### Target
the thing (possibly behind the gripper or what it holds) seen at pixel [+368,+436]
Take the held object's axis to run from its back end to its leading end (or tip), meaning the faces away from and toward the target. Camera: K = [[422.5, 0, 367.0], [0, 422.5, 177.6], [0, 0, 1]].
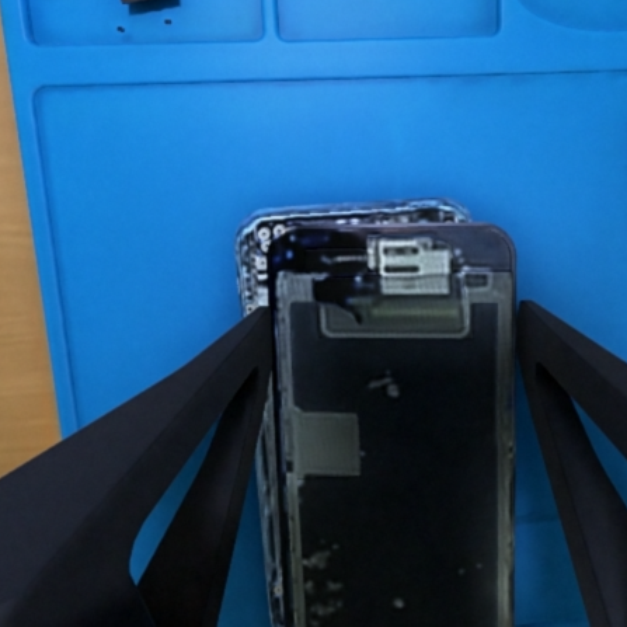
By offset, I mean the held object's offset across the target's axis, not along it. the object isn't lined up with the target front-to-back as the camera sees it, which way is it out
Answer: back, away from the camera

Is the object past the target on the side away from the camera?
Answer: Yes

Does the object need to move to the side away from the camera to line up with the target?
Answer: No

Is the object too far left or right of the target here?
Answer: right

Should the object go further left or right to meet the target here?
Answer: left

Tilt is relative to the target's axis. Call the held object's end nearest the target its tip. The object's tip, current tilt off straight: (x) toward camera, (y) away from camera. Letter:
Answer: y

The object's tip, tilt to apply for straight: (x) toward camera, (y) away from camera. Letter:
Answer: x

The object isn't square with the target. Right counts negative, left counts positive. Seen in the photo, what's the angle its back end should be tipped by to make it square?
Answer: -7.9°

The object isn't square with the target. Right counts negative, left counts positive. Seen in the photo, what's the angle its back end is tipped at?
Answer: 7.9°
